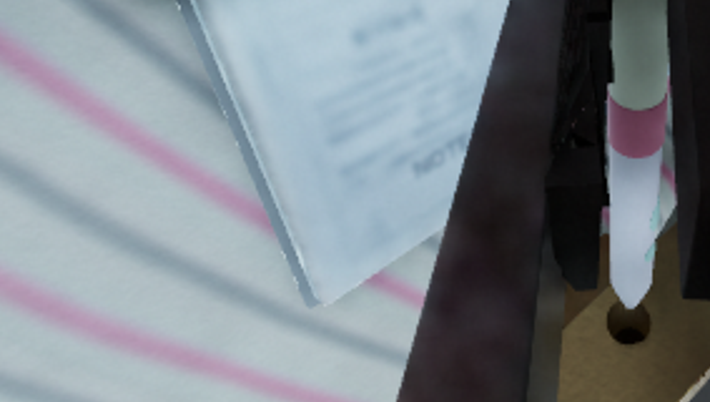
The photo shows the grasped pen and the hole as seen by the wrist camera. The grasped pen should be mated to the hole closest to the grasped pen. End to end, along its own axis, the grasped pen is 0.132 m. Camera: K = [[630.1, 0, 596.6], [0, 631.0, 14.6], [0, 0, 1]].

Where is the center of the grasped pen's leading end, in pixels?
(630, 302)
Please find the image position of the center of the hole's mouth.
(628, 321)
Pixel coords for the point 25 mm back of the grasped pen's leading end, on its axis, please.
(632, 247)
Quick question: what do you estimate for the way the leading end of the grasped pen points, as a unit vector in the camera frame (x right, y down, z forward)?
[0.02, 0.75, 0.66]
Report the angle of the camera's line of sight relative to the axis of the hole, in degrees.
11 degrees
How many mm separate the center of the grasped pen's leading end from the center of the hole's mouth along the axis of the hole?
Hard to tell when looking along the axis: roughly 14 to 34 mm. A look from the side would settle it.
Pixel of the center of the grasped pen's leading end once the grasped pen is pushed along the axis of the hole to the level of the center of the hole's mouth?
(631, 321)
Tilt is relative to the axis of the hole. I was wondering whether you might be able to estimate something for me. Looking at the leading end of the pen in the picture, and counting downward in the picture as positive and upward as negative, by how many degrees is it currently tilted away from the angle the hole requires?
+11°
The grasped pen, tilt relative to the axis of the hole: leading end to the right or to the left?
Left
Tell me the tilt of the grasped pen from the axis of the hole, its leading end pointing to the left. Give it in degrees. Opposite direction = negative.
2
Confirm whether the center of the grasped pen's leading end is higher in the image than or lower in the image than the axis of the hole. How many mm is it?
Higher, 0.1 mm
